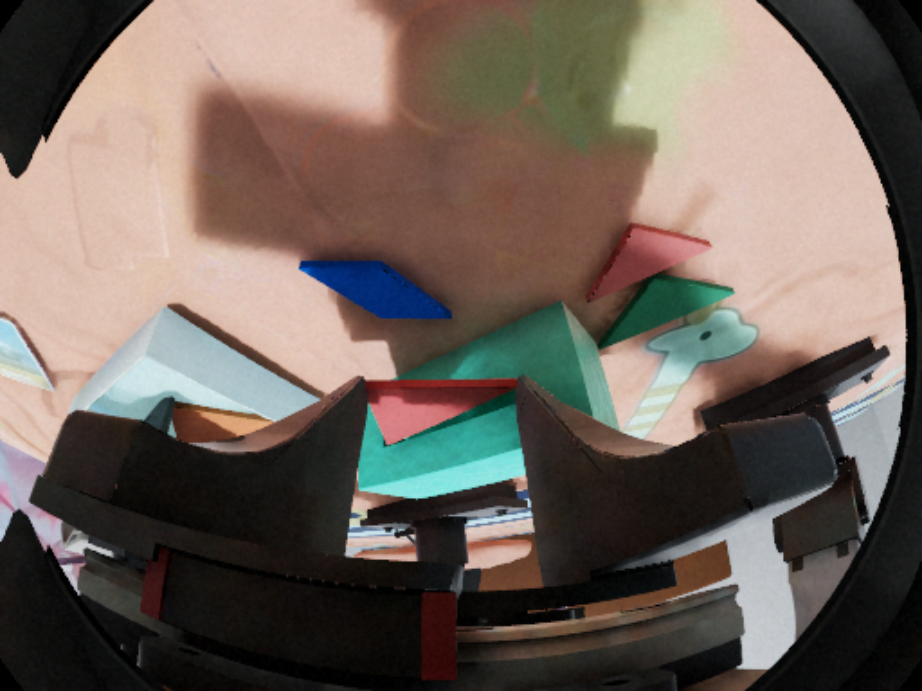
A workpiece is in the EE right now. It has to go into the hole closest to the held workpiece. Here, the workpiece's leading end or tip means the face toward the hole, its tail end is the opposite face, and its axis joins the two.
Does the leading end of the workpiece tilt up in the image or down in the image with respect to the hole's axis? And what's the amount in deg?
down, 0.8°

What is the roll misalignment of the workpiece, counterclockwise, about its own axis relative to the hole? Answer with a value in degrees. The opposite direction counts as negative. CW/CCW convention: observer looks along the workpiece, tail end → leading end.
-0.3

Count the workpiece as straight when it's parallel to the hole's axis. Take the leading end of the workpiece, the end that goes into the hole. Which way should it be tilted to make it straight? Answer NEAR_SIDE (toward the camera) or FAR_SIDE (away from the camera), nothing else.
FAR_SIDE

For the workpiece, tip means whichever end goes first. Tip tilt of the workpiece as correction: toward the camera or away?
As correction, the tip should be tilted 10.4° away from the camera.

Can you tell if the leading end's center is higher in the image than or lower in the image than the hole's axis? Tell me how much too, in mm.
0 mm

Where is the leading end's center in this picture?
[443, 417]

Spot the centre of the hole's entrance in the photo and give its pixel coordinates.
[447, 418]

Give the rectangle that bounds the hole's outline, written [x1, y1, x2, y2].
[382, 378, 533, 447]

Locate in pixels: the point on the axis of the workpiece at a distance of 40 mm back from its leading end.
[369, 386]

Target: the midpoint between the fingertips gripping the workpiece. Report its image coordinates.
[439, 372]

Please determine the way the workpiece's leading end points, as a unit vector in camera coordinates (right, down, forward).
[0.70, 0.41, 0.58]

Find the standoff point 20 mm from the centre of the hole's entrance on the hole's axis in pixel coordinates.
[419, 407]

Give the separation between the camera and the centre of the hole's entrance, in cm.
18.2 cm

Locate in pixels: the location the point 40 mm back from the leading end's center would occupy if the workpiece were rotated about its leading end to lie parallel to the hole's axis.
[378, 392]

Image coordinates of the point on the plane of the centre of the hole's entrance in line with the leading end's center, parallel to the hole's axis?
[452, 421]
